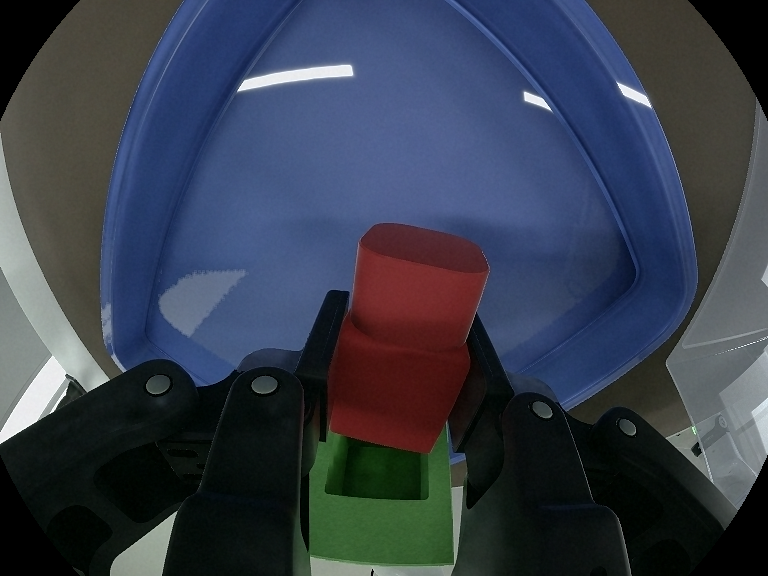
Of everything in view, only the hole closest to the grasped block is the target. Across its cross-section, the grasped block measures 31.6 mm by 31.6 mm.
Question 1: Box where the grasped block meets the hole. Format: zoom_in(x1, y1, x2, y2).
zoom_in(180, 146, 610, 576)
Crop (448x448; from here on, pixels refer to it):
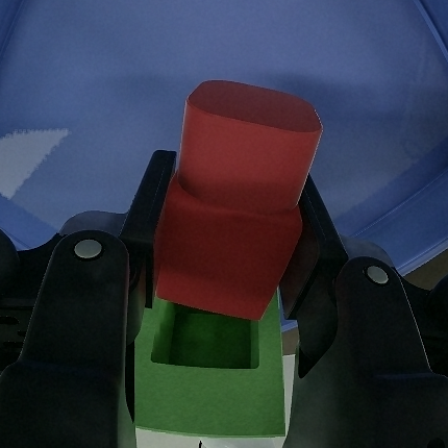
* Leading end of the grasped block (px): (216, 272)
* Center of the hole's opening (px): (207, 320)
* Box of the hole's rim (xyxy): [149, 276, 259, 368]
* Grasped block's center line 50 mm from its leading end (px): (250, 130)
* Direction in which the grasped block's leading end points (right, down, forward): [-0.15, 0.88, 0.45]
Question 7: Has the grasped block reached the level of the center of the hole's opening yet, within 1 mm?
No
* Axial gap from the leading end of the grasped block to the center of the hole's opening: 0.010 m
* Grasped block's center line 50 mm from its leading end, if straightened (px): (213, 141)
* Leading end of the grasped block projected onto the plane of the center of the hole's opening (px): (217, 287)
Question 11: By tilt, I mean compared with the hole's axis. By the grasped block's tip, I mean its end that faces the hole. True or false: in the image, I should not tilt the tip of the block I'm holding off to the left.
True
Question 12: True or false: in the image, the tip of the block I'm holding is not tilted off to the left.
False
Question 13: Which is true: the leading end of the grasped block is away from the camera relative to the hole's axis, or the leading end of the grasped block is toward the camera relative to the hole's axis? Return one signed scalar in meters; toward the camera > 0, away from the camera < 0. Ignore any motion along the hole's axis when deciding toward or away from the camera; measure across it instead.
-0.013
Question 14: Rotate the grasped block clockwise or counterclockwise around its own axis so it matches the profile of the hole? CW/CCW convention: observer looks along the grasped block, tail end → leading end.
Counterclockwise
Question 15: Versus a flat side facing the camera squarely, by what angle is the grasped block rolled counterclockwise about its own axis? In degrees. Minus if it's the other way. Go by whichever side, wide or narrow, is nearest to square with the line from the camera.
1
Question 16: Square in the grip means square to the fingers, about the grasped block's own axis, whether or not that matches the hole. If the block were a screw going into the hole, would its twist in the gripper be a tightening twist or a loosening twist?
It would be a tightening twist of 7 degrees.
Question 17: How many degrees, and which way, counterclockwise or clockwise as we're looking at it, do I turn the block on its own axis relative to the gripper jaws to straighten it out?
7 degrees counterclockwise
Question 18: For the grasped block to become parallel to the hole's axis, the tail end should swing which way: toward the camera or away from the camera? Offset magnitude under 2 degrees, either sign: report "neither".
Toward
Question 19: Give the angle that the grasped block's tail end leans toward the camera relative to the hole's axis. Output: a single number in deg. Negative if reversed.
-7
